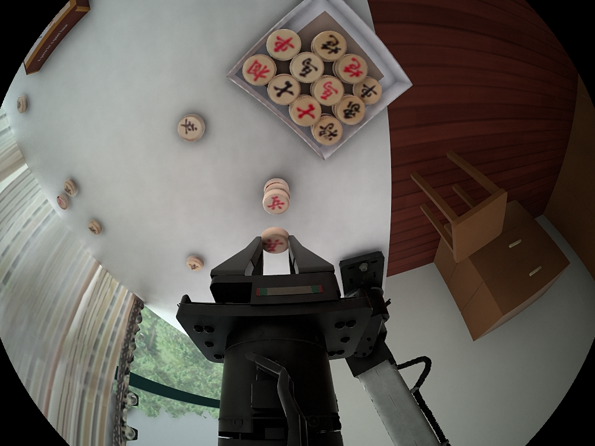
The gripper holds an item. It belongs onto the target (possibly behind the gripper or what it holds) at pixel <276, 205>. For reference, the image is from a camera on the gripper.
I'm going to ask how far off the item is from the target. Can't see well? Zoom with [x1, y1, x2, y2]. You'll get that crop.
[230, 180, 330, 280]
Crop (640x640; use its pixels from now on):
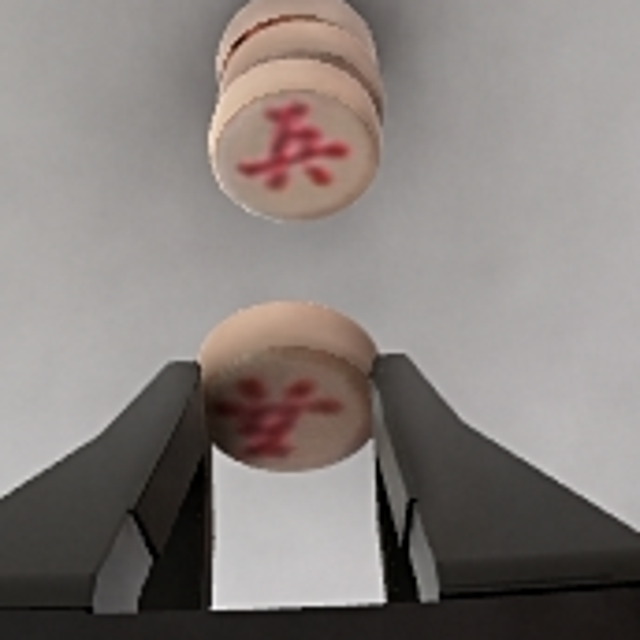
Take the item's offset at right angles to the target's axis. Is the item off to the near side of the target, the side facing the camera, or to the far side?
far
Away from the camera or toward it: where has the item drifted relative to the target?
Away from it
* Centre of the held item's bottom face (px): (289, 364)
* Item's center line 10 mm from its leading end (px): (289, 415)
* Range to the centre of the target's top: 21.6 cm
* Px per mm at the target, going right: 6.5
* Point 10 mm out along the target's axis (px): (295, 199)
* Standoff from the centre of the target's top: 32 mm
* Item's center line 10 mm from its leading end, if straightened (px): (289, 414)
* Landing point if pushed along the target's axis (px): (288, 224)
